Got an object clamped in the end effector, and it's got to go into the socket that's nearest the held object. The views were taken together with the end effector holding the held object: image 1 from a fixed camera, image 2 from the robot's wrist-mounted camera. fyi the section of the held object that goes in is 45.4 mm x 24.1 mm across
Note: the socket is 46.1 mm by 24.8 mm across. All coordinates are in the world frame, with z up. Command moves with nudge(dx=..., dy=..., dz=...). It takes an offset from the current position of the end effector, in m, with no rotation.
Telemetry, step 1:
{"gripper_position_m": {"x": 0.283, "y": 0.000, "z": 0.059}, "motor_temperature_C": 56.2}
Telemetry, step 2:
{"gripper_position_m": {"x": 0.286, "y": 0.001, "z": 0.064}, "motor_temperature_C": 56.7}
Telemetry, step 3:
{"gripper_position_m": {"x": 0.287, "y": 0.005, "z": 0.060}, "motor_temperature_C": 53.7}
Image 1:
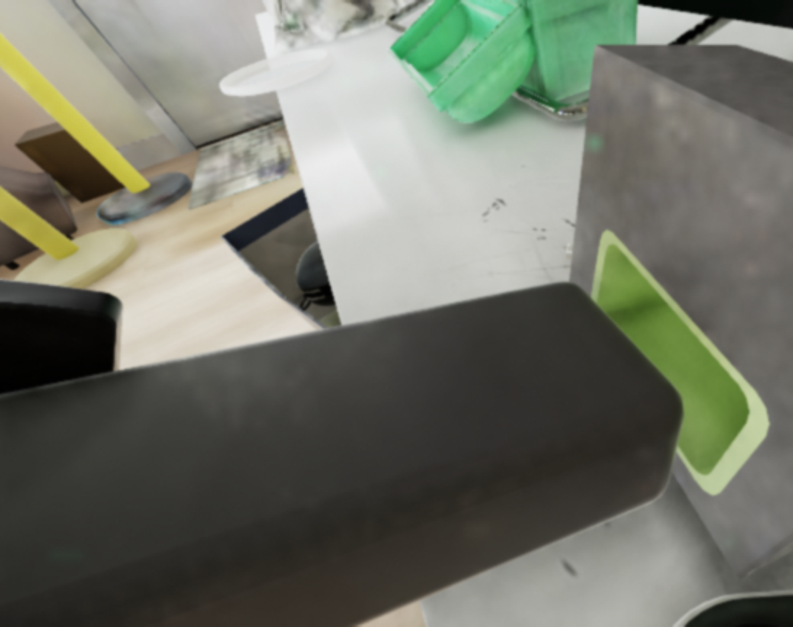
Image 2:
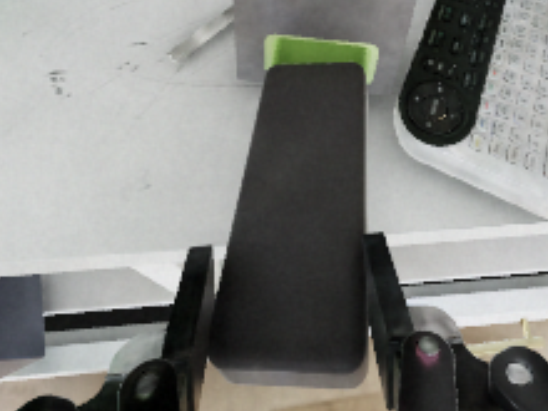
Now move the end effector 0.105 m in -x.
nudge(dx=-0.105, dy=0.000, dz=0.000)
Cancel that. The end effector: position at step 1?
{"x": 0.283, "y": 0.000, "z": 0.059}
